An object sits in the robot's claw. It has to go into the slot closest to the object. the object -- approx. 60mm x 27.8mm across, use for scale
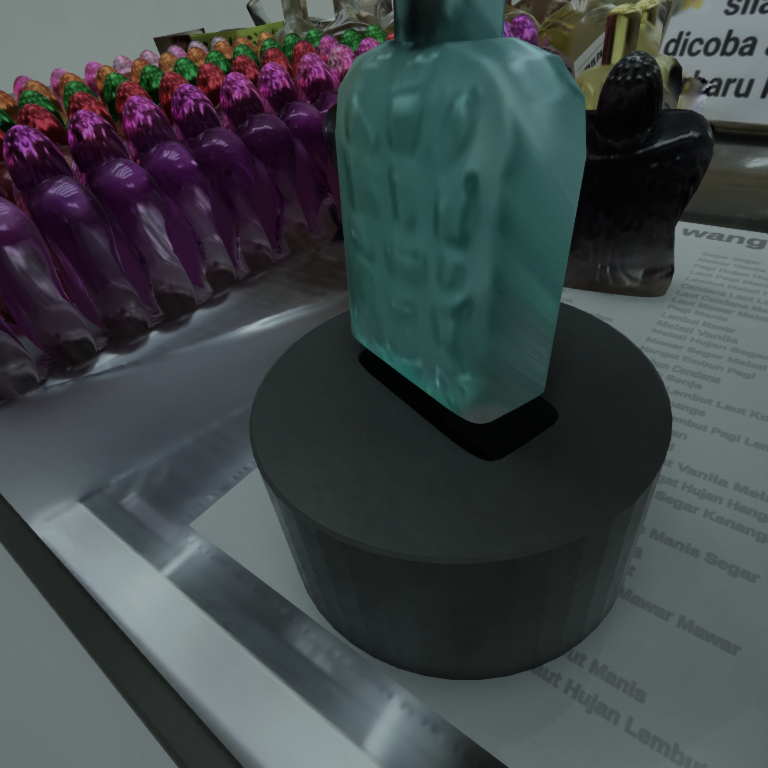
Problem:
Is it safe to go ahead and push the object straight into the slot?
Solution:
No. Tilt the object's rear end 4.0 degrees left and 3.2 degrees to the near side, pivoting on its lower end. Move the object 2.3 mm right and 6.3 mm to the near side. Then push it straight in.

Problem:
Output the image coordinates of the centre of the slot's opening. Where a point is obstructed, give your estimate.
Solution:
(448, 382)

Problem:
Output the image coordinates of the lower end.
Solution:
(439, 361)

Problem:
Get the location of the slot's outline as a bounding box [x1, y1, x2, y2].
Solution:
[349, 322, 569, 469]

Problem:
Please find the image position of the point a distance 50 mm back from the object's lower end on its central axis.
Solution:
(444, 180)

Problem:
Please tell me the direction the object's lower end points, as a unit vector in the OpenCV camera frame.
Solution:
[0.04, 0.81, 0.58]

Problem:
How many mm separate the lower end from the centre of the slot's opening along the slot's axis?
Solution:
2.9 mm

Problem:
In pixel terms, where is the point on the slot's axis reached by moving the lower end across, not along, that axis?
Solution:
(447, 374)

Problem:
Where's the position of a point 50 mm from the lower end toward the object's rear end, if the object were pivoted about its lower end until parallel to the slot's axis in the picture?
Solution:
(429, 185)

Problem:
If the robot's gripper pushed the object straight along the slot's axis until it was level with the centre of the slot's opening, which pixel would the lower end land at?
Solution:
(439, 369)
